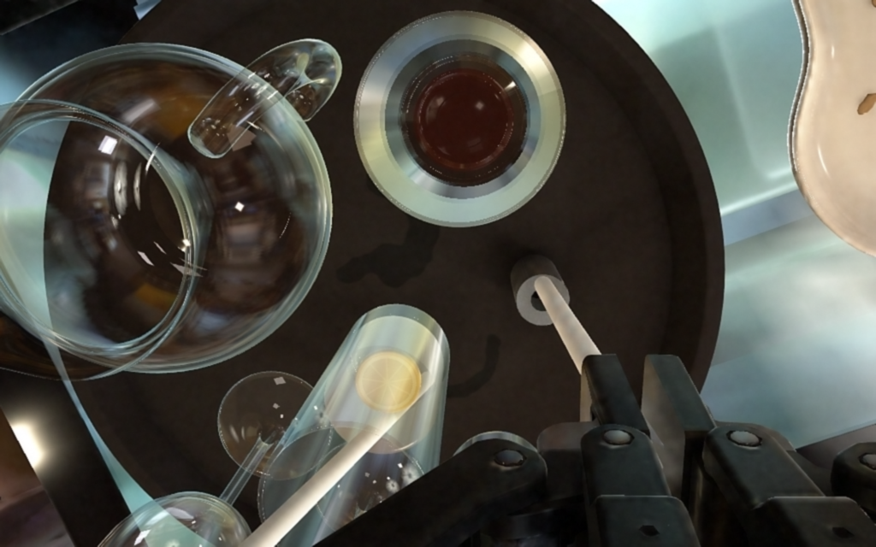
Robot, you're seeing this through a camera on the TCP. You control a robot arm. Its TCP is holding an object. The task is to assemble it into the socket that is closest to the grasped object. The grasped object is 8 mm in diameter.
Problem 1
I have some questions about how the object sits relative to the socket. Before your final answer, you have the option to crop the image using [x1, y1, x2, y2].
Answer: [470, 230, 590, 350]
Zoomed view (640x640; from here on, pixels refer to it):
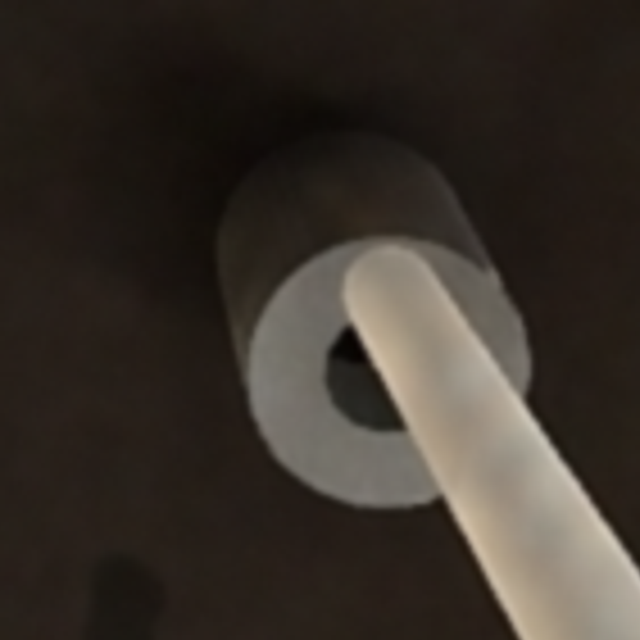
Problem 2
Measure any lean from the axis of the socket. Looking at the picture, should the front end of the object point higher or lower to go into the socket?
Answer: higher
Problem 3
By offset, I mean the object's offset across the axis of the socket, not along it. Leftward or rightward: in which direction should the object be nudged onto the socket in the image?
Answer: Rightward
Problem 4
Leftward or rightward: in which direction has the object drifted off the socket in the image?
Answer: Leftward
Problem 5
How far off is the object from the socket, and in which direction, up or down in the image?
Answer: 9.1 mm up
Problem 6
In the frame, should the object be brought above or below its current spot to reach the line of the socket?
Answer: Below
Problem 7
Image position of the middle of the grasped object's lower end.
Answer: (388, 290)
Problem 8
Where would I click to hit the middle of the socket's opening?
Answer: (387, 372)
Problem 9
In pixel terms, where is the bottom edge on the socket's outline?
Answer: (385, 433)
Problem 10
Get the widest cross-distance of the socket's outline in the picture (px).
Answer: 125
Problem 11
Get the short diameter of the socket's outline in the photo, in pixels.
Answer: 119
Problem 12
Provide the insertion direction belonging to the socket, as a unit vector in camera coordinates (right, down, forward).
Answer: [0.04, -0.22, 0.98]
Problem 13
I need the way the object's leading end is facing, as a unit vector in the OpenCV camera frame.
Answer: [0.04, -0.15, 0.99]
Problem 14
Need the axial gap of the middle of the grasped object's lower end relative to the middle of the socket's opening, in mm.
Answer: 6.9
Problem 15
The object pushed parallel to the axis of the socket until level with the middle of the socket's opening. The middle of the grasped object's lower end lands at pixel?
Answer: (381, 273)
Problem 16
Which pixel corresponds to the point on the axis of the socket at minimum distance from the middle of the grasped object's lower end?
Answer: (394, 392)
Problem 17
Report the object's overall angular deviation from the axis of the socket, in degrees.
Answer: 3.6
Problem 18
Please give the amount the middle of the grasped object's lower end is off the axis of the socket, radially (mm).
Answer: 9.2
